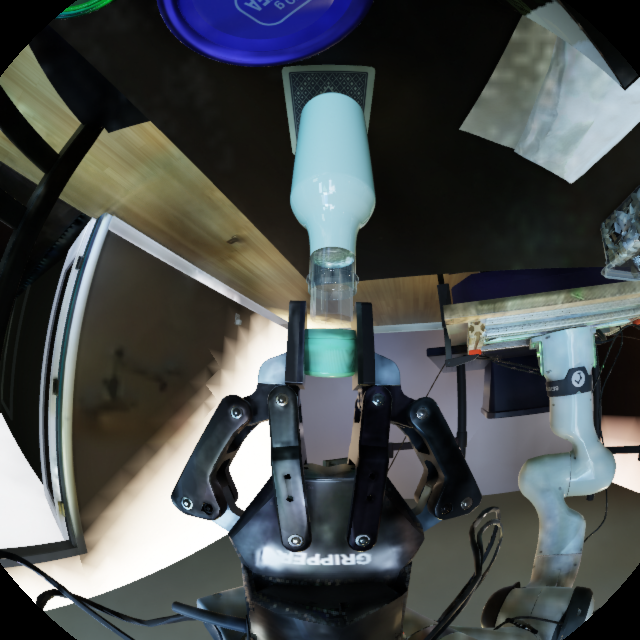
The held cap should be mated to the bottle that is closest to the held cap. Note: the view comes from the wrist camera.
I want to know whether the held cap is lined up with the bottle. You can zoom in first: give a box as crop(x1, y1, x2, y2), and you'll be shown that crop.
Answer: crop(270, 280, 370, 380)
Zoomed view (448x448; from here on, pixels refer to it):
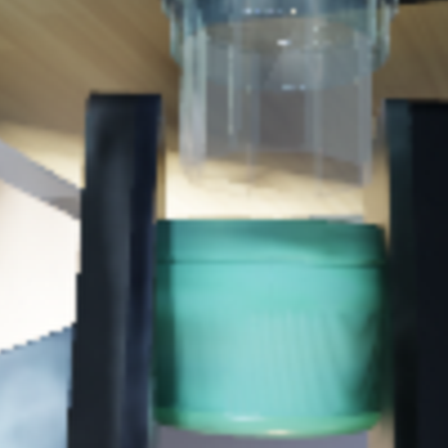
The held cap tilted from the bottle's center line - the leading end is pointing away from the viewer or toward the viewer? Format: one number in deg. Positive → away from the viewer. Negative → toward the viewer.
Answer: -10
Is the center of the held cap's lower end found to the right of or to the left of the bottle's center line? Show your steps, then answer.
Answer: Leading end at (269, 225), bottle at (278, 175)
Gap along the axis ≈ 4.7 mm
Pushed straight on, it lands at (270, 181)
Its miss has a component of 7.5 px to the left
Scale that way ≈ 9.7 px/mm
Offset = 7.5 / 9.7 = 0.8 mm
Final answer: Left
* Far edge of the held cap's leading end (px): (270, 232)
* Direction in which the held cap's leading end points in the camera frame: [0.03, -0.99, 0.10]
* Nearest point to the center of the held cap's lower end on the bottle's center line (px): (277, 219)
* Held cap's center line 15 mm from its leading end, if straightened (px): (267, 370)
